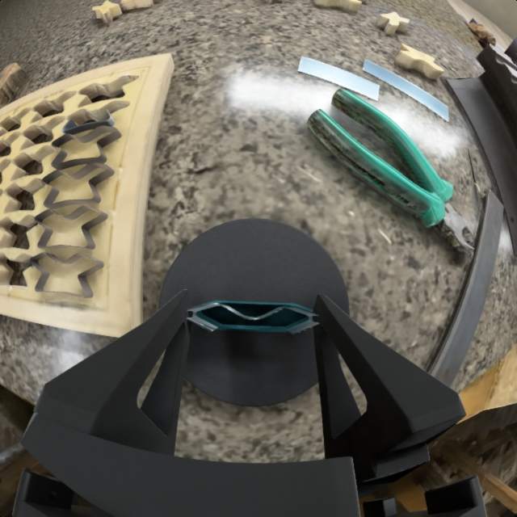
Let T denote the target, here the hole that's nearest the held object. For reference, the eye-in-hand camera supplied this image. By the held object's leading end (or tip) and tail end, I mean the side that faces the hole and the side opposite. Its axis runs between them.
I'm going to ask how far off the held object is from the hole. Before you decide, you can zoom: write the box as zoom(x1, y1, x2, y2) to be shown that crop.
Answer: zoom(110, 180, 350, 420)
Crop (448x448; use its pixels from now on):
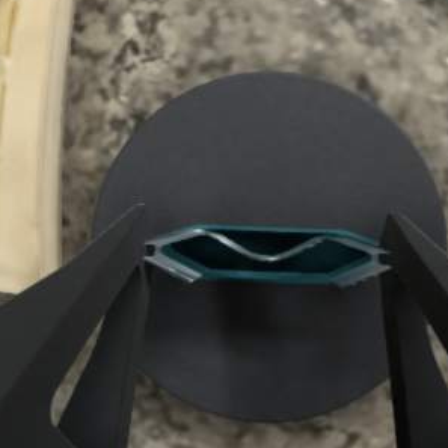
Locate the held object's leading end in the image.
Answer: (266, 257)
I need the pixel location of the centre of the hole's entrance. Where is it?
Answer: (271, 255)
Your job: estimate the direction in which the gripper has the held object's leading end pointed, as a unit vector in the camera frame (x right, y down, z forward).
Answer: [-0.03, 0.21, 0.98]
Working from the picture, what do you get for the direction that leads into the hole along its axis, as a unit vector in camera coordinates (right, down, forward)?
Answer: [-0.05, 0.10, 0.99]
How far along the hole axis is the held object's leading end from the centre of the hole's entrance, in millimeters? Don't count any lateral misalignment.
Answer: Unclear when looking along the axis: probably 0 to 6 mm. A side view would help.
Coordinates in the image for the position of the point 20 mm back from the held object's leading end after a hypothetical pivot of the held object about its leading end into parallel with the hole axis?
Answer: (268, 268)
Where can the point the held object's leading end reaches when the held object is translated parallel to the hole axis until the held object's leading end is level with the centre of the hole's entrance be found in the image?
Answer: (266, 256)
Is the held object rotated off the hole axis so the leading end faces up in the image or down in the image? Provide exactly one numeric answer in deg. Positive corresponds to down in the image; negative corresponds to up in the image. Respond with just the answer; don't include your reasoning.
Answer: 6.0
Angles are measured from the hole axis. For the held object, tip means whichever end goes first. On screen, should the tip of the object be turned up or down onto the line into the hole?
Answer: up
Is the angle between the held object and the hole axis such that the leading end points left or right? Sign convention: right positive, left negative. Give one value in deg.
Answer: 0.9
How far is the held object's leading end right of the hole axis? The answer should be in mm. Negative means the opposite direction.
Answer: -1.5
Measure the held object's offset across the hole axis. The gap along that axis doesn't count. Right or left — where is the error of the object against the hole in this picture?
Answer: Left
